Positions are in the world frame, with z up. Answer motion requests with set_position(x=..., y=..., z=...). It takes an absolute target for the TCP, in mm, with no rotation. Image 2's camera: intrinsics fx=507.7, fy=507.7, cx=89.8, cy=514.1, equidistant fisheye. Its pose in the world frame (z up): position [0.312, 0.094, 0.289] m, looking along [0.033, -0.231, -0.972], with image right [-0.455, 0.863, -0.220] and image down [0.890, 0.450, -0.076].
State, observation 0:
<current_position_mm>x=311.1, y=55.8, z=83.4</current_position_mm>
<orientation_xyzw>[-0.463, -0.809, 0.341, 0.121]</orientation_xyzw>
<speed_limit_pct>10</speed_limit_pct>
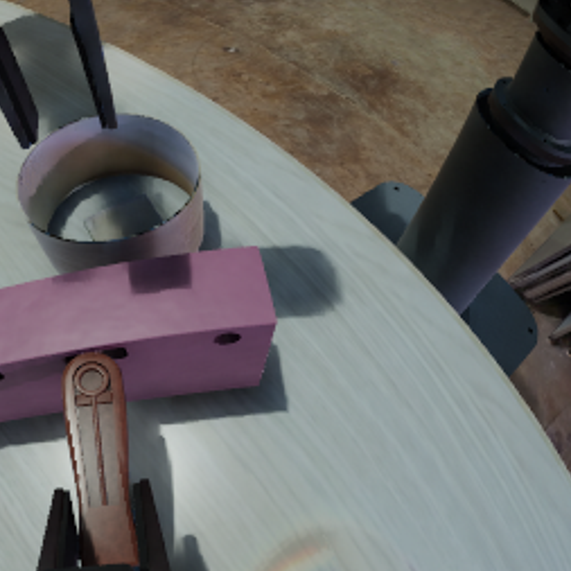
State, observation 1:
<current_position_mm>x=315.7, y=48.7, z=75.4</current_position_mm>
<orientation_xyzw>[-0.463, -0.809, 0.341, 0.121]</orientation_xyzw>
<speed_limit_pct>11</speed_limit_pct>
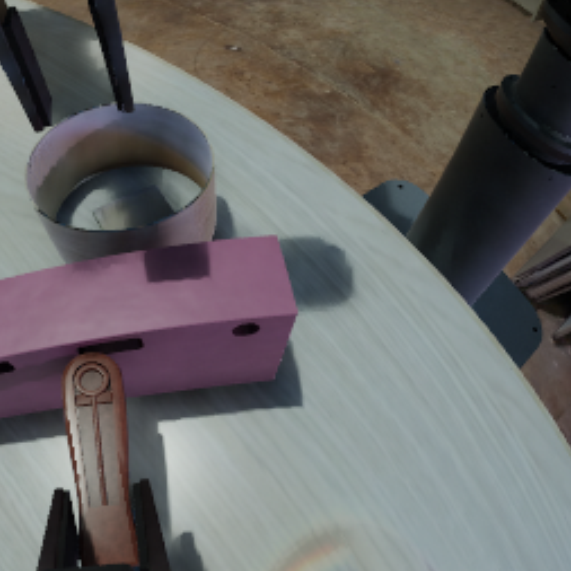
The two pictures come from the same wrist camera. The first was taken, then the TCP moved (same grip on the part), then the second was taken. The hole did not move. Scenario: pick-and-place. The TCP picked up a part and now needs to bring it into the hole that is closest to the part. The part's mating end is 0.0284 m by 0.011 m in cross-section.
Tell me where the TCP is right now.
x=315.7, y=48.7, z=75.4
